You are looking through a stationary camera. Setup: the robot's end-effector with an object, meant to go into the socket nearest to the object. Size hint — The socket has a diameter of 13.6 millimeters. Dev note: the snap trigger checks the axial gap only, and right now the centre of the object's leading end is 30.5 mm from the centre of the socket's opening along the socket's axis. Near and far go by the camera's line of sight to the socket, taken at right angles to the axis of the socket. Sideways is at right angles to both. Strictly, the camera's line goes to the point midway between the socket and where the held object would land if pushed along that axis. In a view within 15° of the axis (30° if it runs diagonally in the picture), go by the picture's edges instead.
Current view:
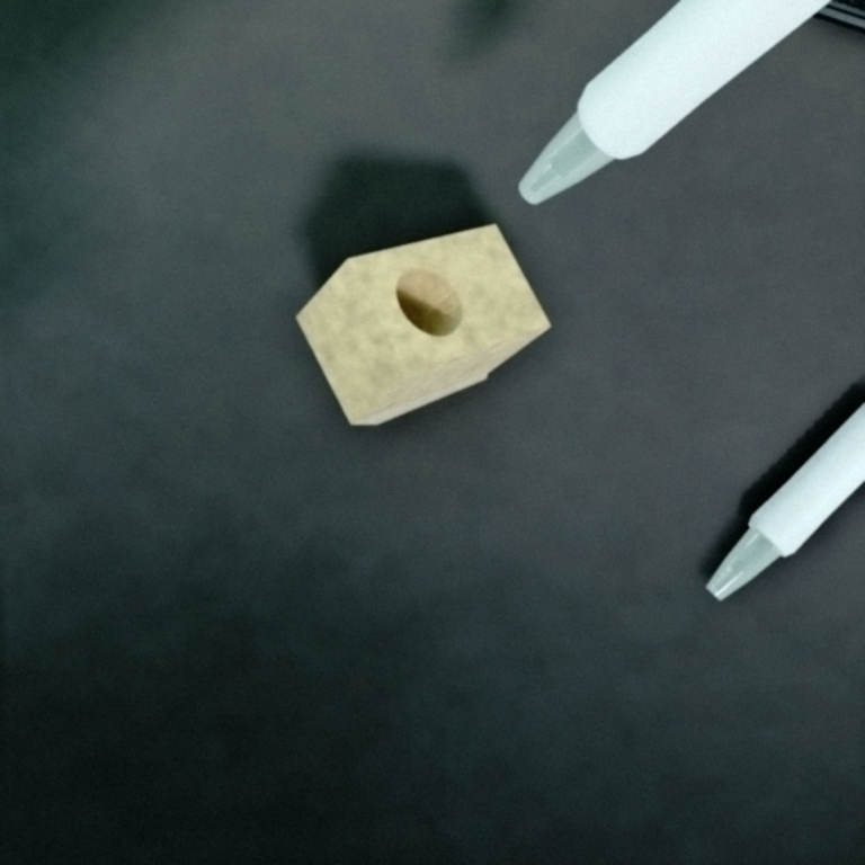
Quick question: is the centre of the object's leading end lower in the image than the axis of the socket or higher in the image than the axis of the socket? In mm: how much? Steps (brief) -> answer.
Leading end at (530, 191), socket at (429, 301)
Gap along the axis ≈ 30.5 mm
Pushed straight in, it lands at (426, 288)
Its miss has a component of 11.5 px toward the top of the picture
Scale that way ≈ 5.72 px/mm
Offset = 11.5 / 5.72 = 2.0 mm
Answer: Higher, 2.0 mm
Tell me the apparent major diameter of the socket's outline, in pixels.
78 px
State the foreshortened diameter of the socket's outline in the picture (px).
56 px
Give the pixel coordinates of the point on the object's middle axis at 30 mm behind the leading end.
(676, 66)
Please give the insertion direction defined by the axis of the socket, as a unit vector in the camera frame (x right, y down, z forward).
[-0.52, 0.37, 0.77]
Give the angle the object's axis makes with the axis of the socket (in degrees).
2°
